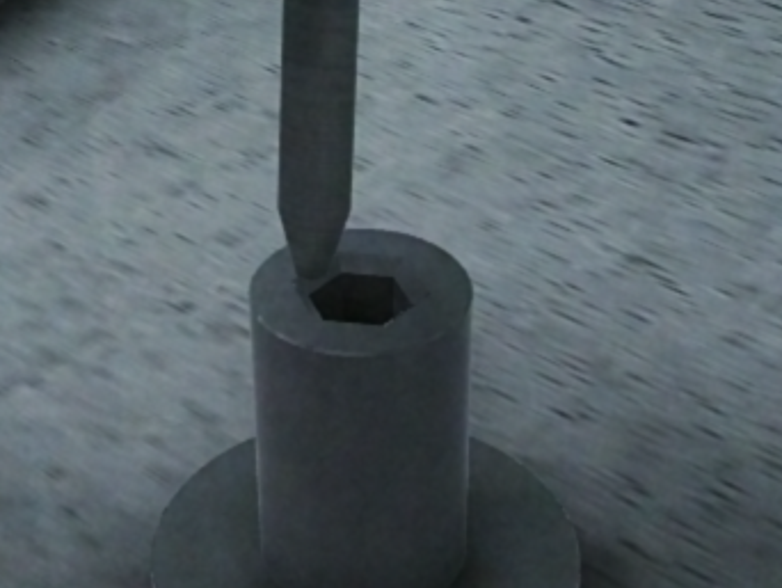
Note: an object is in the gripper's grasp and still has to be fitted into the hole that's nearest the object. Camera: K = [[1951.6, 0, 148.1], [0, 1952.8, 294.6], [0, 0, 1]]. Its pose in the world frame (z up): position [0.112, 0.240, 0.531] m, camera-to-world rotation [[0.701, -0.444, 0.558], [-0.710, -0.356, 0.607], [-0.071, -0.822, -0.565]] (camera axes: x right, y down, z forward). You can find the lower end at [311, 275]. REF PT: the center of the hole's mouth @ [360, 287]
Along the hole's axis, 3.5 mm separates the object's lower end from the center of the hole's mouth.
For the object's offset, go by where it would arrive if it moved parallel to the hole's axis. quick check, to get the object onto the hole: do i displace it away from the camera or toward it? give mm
away from the camera, 3 mm
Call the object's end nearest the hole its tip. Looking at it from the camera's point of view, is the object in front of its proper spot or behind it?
front
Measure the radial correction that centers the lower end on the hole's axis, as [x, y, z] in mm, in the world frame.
[5.2, -1.7, 0.0]
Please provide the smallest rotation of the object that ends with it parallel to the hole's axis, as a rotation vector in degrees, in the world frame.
[5, -11, 0]
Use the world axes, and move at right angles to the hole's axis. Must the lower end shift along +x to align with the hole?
yes
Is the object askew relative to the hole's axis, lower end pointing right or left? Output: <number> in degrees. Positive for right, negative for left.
-3.1
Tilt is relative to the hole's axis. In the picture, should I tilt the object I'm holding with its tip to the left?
No
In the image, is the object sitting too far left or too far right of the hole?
Left
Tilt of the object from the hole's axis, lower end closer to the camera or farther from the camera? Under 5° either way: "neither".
closer
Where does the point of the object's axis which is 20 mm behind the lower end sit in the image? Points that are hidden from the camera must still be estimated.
[318, 74]
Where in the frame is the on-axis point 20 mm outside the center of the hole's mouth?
[358, 109]
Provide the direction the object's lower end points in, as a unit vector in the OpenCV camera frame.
[0.00, 0.92, 0.39]
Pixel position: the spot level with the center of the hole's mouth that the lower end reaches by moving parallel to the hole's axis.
[312, 305]
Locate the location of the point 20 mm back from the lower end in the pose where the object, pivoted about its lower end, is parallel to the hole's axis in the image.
[306, 92]
